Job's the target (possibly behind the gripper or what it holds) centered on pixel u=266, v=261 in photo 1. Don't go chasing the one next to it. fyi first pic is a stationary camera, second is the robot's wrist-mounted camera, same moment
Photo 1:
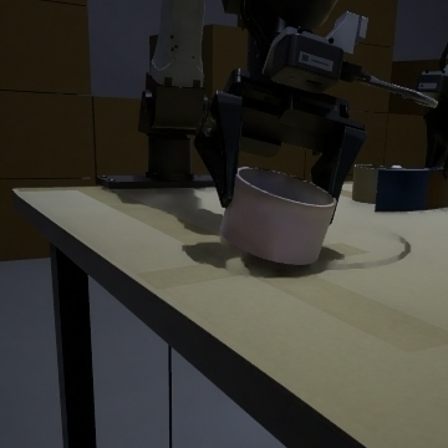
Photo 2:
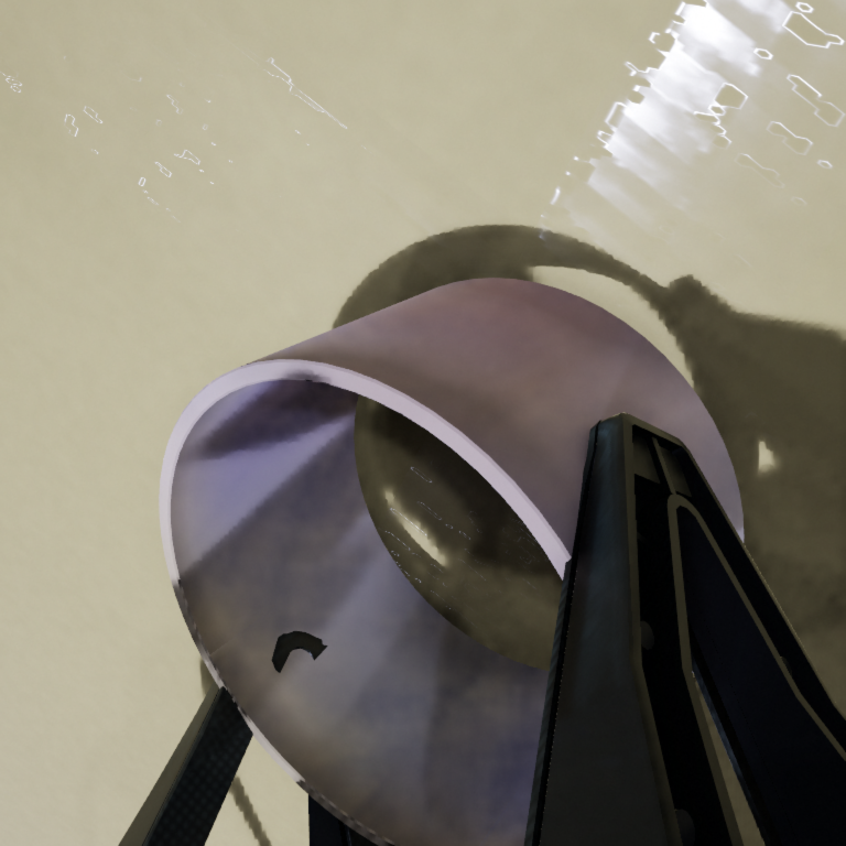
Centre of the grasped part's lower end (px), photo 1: (269, 242)
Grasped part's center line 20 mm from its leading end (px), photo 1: (276, 219)
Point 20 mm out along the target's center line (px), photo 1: (267, 237)
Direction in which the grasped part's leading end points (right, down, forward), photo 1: [-0.29, 0.87, 0.39]
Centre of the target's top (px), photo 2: (538, 450)
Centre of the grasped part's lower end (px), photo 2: (514, 495)
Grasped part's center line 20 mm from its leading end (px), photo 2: (457, 545)
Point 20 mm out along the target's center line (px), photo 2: (516, 500)
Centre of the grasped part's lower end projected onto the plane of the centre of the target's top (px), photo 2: (532, 456)
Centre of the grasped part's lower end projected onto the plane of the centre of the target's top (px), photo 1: (268, 261)
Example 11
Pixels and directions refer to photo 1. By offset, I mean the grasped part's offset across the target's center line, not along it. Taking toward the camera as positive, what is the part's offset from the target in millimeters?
-0.9 mm
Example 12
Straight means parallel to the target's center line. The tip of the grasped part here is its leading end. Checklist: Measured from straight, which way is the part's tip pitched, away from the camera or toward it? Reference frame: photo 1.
The tip is pitched 7° away from the camera.
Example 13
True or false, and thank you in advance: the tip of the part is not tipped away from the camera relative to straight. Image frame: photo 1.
False
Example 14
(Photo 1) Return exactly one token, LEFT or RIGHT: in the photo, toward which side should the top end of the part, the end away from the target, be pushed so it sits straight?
LEFT
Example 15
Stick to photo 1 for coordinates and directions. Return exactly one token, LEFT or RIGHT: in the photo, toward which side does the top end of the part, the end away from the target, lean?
RIGHT
